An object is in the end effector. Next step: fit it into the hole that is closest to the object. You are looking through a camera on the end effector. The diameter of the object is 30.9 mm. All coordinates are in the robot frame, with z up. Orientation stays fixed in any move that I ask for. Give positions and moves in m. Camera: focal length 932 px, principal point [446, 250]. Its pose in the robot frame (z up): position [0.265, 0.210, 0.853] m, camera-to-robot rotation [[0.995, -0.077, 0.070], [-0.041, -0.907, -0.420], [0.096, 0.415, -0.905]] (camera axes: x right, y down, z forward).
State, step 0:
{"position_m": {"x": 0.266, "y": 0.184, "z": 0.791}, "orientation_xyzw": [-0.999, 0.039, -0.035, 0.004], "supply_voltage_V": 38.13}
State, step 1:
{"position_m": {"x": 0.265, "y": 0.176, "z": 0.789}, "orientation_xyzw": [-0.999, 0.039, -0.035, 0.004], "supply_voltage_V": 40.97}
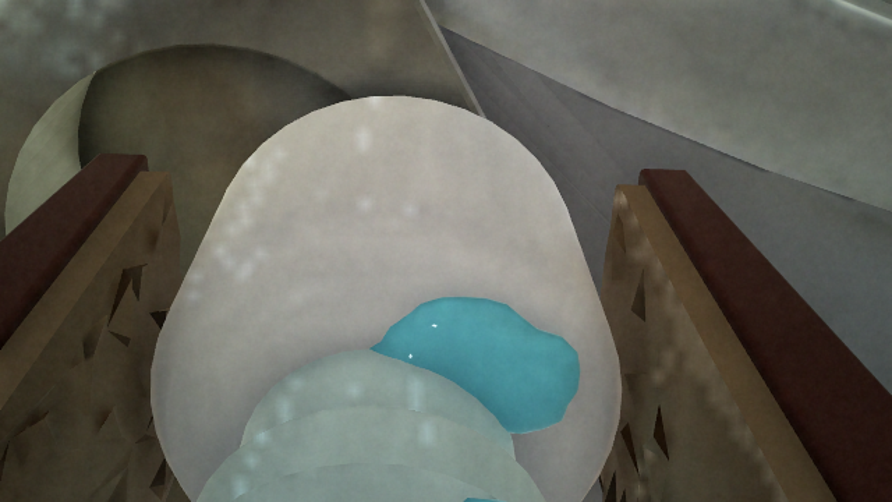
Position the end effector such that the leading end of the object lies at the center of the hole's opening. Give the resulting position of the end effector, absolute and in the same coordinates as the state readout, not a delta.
{"x": 0.250, "y": 0.178, "z": 0.785}
